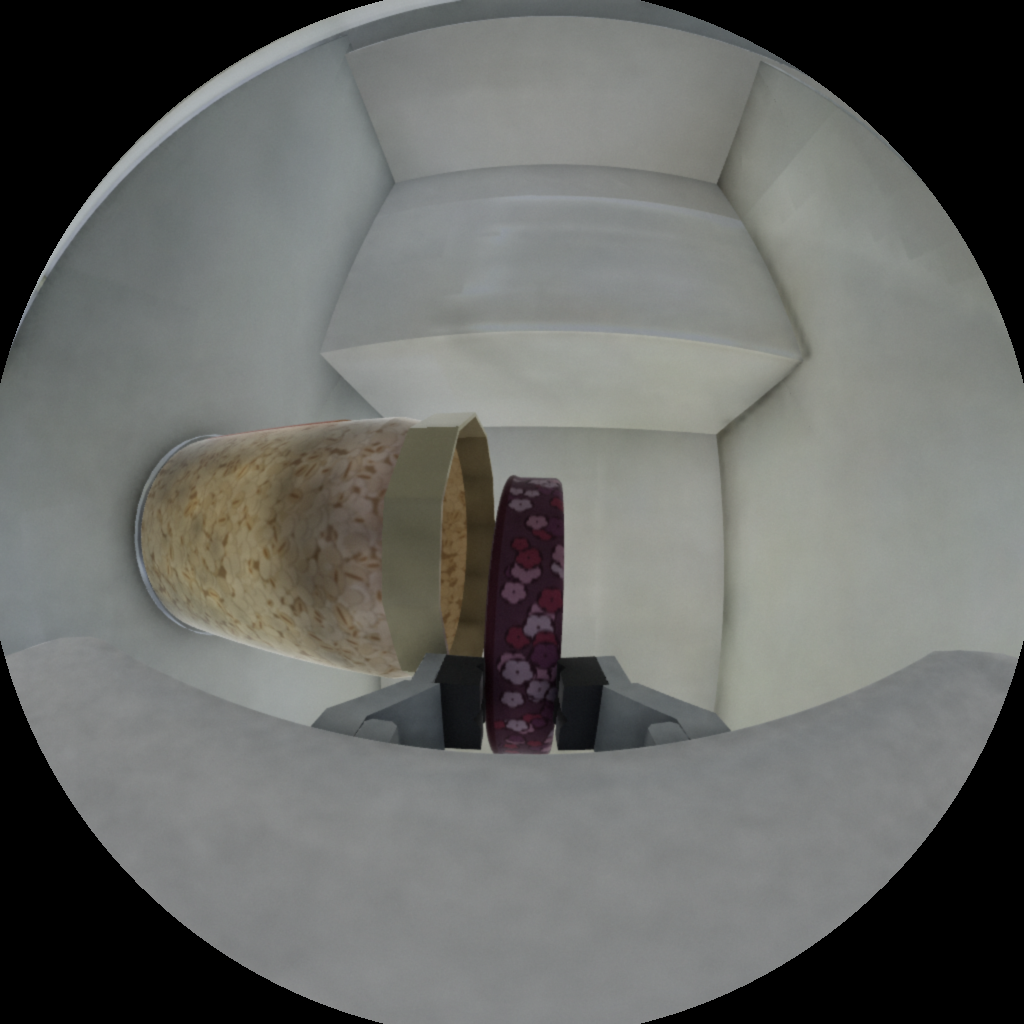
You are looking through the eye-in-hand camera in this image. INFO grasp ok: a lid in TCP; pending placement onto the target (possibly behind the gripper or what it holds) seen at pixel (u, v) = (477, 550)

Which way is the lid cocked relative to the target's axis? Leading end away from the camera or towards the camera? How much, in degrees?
0.3° away
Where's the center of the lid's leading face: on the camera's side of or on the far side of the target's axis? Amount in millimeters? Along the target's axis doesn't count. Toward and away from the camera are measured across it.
11 mm to the far side
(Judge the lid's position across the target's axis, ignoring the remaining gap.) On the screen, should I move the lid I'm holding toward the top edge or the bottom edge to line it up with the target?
top
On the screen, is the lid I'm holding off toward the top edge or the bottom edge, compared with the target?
bottom
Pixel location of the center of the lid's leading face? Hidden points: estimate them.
(506, 615)
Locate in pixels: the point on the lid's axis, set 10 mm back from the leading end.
(533, 616)
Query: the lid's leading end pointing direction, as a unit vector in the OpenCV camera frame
[-0.99, -0.03, 0.10]
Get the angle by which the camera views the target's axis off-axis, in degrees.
79.4
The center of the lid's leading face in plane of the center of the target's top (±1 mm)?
No
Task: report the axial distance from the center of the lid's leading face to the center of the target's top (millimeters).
10
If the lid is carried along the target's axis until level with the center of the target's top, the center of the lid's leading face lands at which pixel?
(480, 613)
